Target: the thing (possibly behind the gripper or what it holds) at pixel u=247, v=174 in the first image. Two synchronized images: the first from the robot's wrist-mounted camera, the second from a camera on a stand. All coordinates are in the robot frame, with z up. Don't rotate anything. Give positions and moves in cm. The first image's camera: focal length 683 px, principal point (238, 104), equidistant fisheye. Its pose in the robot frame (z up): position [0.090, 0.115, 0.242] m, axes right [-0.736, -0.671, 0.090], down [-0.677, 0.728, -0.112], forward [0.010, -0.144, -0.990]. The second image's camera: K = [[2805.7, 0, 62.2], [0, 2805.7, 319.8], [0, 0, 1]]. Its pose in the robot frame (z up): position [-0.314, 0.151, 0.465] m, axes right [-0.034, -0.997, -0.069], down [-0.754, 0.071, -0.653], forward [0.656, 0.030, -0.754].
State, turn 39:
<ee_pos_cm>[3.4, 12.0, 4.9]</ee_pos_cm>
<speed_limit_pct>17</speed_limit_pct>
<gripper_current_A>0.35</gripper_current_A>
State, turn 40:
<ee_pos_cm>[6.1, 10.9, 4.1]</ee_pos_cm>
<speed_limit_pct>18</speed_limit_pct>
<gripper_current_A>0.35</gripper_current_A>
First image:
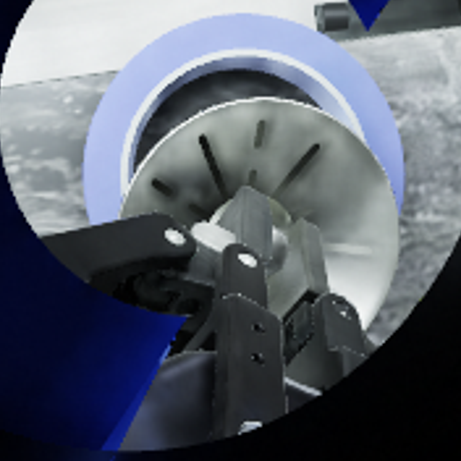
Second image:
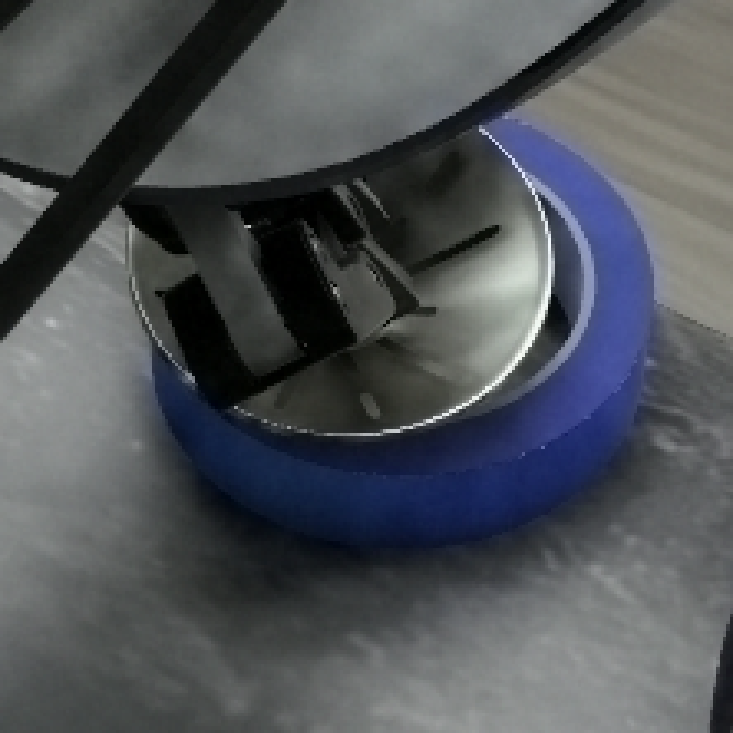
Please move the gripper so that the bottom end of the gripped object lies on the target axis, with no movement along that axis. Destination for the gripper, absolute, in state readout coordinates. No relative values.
[7.4, 9.4, 4.1]
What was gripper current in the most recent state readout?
0.35 A
